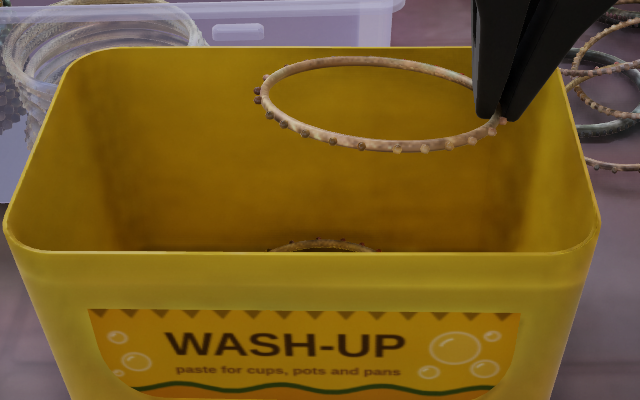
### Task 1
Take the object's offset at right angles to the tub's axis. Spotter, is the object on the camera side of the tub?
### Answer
No
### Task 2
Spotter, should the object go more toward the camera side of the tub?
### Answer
Yes
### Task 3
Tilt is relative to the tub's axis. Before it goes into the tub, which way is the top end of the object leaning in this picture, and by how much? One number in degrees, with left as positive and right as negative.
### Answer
-5°
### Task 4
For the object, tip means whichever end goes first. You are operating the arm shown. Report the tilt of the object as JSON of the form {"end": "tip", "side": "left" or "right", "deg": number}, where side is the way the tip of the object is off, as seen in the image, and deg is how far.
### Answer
{"end": "tip", "side": "left", "deg": 5}
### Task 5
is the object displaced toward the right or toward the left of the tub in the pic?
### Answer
toward the right
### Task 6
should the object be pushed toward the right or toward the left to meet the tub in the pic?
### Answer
toward the left
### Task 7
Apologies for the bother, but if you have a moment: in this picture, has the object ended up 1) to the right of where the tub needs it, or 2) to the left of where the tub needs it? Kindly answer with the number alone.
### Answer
1
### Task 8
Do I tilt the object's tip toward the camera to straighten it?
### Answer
No.
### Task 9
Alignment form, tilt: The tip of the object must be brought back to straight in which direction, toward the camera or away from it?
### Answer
The tip must be brought back 13° away from the camera.
